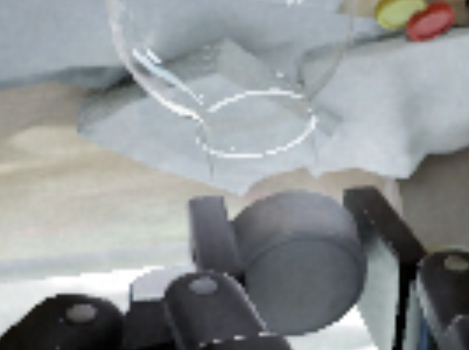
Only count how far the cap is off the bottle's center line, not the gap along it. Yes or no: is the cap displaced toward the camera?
Yes
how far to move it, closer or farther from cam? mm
farther, 7 mm
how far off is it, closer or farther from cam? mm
closer, 7 mm
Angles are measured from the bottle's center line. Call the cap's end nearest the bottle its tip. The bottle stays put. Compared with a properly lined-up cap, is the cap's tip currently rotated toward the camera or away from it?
The tip is rotated 30° away from the camera.
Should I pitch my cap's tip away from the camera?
No.
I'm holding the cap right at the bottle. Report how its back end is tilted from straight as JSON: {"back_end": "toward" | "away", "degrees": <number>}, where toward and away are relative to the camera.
{"back_end": "toward", "degrees": 30}
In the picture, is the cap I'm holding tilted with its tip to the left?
Yes
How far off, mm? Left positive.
-2 mm
